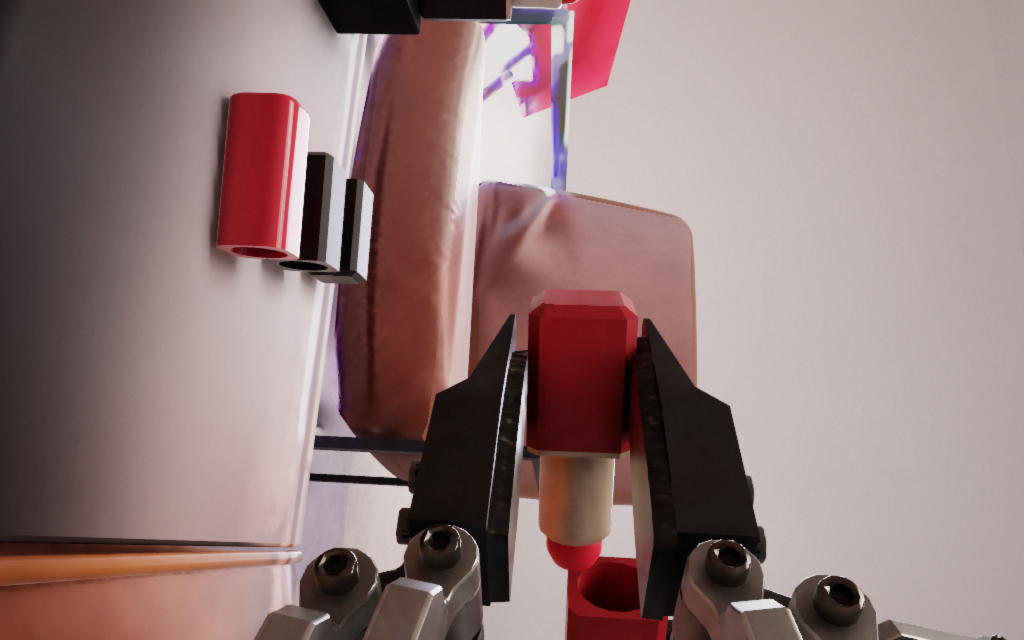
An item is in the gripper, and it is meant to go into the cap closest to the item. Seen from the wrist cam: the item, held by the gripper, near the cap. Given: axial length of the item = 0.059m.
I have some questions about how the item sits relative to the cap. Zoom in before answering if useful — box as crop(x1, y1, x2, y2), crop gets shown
crop(390, 300, 730, 640)
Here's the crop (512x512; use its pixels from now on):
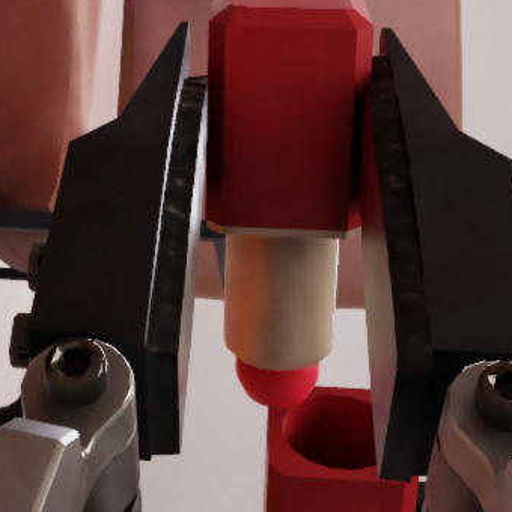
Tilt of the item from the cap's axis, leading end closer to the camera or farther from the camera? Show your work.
Leading end at (276, 399)
50 mm back along its center line: (288, 63)
If it were straight, that would be at (292, 73)
The difference has a component of 11.1 px farther from the camera
At about 2.6 px/mm, that's 11.1 / 2.6 = 4.3 mm
Its rear end leans asin(4.3 / 50) = 5° that way, so its leading end points closer to the camera
So: closer
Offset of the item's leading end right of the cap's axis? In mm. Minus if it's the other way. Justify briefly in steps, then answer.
Leading end at (276, 399), cap at (340, 430)
Gap along the axis ≈ 4.3 mm
Pushed straight in, it lands at (275, 425)
Its miss has a component of 65.3 px left
Scale that way ≈ 6.99 px/mm
Offset = 65.3 / 6.99 = 9.3 mm
So: -9.3
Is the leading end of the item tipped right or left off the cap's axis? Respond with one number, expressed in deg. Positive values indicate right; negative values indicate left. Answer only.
1
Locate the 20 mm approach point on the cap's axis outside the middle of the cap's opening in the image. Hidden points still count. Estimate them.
(348, 309)
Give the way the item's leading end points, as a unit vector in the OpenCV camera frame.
[-0.01, 0.97, 0.23]
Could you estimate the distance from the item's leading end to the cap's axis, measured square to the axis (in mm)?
9.3 mm
